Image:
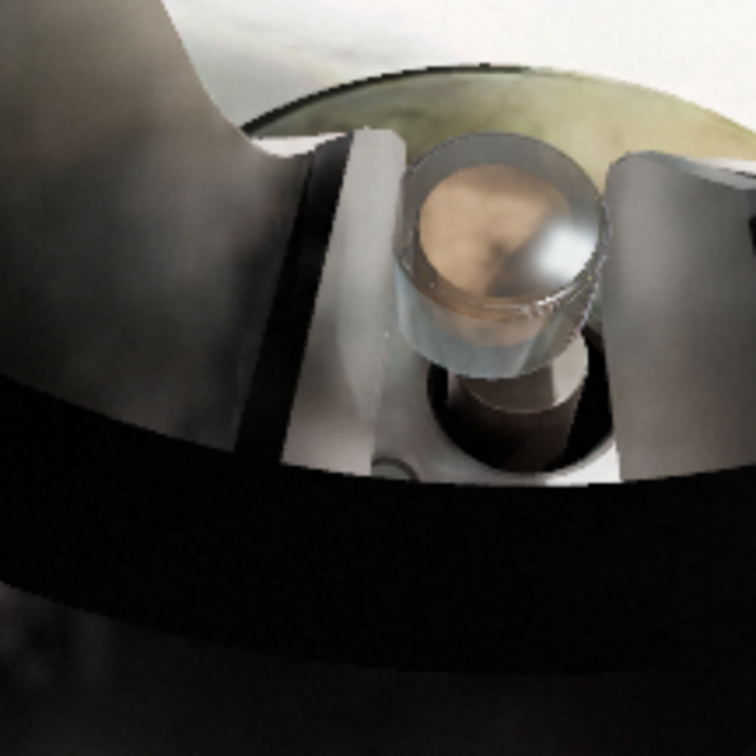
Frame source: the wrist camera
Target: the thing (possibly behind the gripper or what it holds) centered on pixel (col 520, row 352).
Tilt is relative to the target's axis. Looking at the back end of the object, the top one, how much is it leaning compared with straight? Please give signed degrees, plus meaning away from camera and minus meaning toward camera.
-5.1°
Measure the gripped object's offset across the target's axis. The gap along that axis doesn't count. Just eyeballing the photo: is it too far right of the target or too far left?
It's too far left.
